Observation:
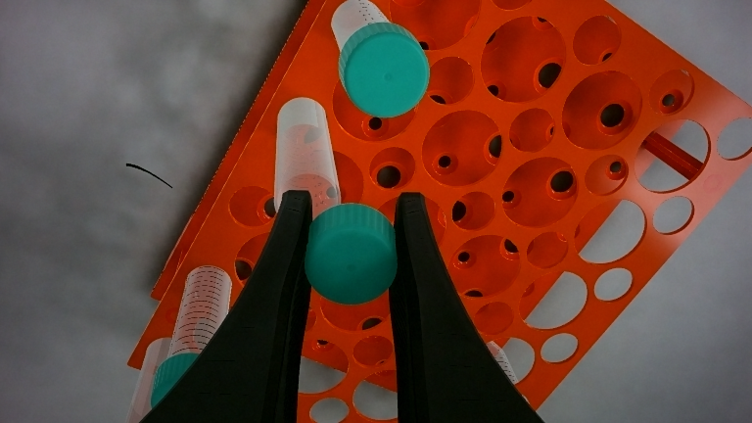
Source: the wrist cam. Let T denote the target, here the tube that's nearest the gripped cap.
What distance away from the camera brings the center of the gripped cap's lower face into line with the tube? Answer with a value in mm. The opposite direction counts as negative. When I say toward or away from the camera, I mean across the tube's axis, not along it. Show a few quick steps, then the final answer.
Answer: Leading end at (351, 244), tube at (307, 201)
Gap along the axis ≈ 18.0 mm
Pushed straight on, it lands at (344, 209)
Its miss has a component of 12.7 px away from the camera
Scale that way ≈ 3.53 px/mm
Offset = 12.7 / 3.53 = 3.6 mm
Answer: -3.6

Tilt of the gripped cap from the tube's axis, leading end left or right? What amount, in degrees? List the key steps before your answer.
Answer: Leading end at (351, 244)
10 mm back along its center line: (351, 266)
If it were straight, that would be at (355, 267)
The difference has a component of 4.5 px left
At about 4.62 px/mm, that's 4.5 / 4.62 = 1.0 mm
Its back end leans asin(1.0 / 10) = 6° that way, so its leading end points right
Answer: right, 6°

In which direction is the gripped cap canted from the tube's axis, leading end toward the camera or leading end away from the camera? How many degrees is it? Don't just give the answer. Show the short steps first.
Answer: Leading end at (351, 244)
10 mm back along its center line: (351, 266)
If it were straight, that would be at (355, 267)
The difference has a component of 1.1 px toward the camera
At about 3.92 px/mm, that's 1.1 / 3.92 = 0.3 mm
Its back end leans asin(0.3 / 10) = 2° that way, so its leading end points away from the camera
Answer: away, 2°
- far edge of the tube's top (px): (311, 230)
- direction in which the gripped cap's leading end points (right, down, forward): [-0.03, -0.43, 0.90]
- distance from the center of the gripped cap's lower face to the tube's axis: 9.7 mm
